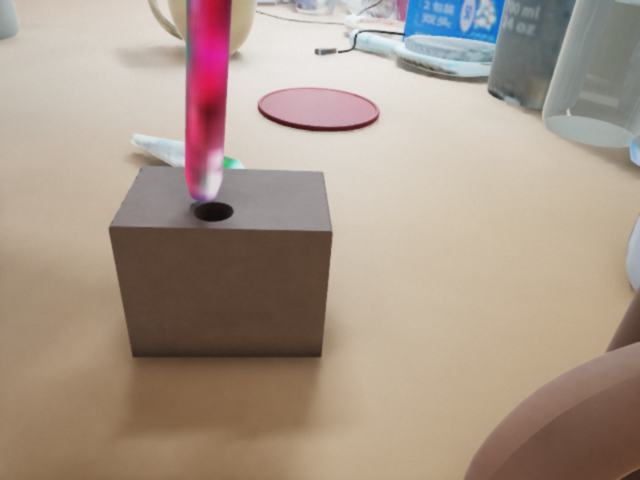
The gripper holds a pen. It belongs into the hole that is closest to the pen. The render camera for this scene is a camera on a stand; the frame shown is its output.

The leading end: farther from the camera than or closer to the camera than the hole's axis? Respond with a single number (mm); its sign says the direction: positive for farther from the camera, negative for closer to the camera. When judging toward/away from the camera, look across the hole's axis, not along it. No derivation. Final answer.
+6
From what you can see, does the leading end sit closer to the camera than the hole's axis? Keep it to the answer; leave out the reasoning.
No
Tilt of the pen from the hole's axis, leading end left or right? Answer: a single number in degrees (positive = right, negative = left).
-5
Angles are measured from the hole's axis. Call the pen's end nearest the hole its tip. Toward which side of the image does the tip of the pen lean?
Left
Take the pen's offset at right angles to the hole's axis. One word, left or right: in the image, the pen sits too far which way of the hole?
left
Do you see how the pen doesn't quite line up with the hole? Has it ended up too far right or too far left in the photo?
It's ended up too far left.
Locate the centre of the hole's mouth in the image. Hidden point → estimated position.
(213, 211)
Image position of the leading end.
(203, 194)
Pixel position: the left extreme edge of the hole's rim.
(193, 212)
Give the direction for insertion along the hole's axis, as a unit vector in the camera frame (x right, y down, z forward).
[-0.06, 0.84, 0.54]
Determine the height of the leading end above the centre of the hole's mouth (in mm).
3 mm
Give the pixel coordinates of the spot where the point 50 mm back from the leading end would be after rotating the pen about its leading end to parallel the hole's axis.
(191, 18)
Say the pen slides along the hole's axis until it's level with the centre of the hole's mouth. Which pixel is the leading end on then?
(203, 202)
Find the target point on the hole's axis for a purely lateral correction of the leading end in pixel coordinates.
(213, 203)
